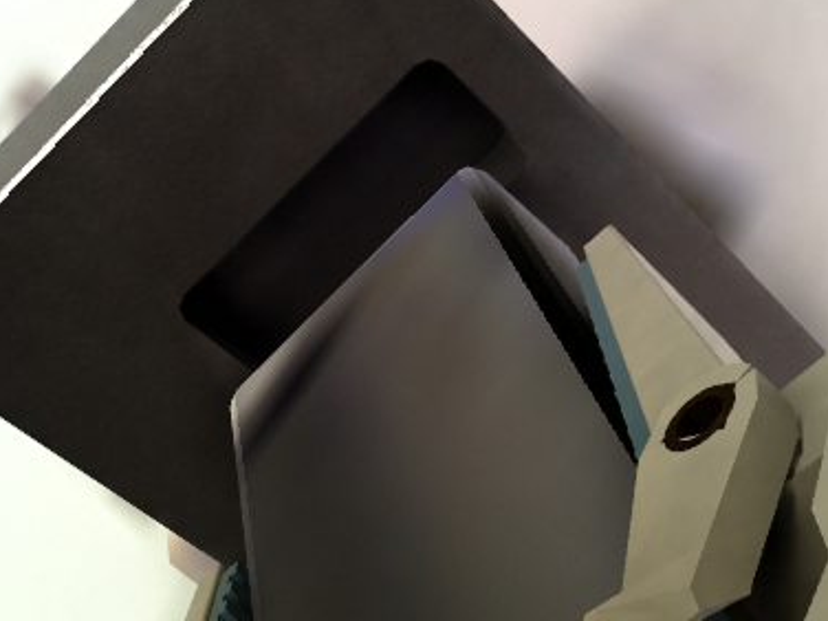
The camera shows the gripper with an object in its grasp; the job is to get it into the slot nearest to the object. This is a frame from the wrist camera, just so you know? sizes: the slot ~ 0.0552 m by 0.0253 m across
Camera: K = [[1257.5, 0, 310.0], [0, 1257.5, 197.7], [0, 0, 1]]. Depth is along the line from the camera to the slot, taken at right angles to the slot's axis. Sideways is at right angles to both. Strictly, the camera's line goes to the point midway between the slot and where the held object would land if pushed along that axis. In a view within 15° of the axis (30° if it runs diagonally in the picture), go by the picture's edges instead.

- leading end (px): (396, 322)
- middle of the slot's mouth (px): (354, 232)
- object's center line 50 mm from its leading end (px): (470, 520)
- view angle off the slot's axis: 29 degrees
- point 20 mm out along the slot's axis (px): (386, 294)
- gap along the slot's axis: 3.0 mm
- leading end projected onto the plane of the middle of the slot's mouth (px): (391, 312)
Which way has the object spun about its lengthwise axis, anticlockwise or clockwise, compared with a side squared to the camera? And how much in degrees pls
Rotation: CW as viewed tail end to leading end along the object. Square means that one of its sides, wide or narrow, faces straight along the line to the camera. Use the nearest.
anticlockwise, 27 degrees
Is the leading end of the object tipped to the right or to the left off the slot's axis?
right
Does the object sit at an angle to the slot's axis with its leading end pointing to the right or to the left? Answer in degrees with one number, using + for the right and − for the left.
3
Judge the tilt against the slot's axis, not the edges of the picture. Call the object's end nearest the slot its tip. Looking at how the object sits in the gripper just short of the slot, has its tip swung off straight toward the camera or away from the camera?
Its tip has swung 3° away from the camera.
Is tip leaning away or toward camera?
away
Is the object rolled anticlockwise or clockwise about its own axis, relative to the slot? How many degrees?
anticlockwise, 2 degrees
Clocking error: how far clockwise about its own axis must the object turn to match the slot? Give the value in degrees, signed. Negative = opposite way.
2
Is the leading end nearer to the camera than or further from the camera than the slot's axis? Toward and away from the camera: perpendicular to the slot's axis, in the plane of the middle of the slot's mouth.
further
